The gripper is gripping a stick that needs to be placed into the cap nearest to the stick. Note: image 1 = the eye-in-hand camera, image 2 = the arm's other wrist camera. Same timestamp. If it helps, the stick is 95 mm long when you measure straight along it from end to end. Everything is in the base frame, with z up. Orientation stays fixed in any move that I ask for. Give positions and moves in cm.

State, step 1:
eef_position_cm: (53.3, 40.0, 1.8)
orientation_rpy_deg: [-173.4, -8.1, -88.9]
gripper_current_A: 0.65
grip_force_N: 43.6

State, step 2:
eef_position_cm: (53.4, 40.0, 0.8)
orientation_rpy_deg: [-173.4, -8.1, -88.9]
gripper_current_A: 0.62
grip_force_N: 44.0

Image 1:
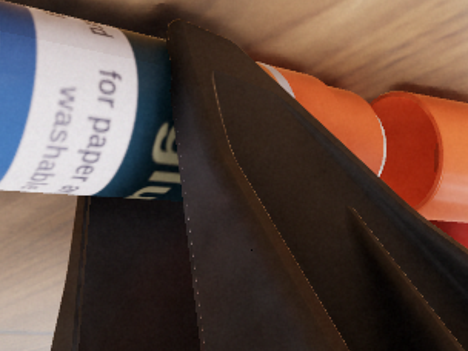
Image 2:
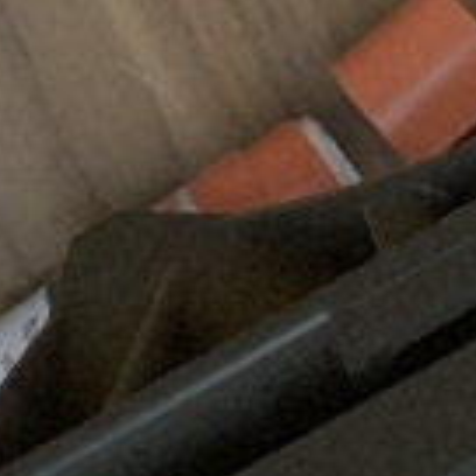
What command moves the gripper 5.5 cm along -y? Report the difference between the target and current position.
(0.0, -5.5, 0.0)
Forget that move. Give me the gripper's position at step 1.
(53.3, 40.0, 1.8)
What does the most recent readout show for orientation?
[-173.4, -8.1, -88.9]
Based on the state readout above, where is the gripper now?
(53.4, 40.0, 0.8)
